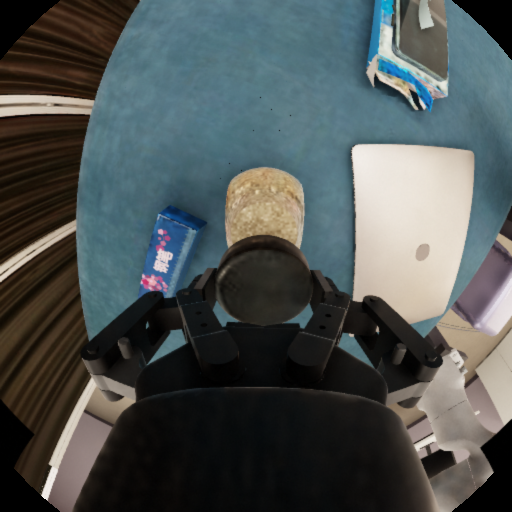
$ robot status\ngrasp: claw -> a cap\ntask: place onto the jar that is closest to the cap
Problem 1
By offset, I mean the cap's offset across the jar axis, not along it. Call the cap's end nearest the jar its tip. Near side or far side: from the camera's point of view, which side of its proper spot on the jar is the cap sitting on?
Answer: Far side

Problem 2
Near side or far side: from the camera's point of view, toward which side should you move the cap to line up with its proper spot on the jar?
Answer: Near side

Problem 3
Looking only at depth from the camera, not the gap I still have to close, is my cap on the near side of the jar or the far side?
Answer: It's on the far side.
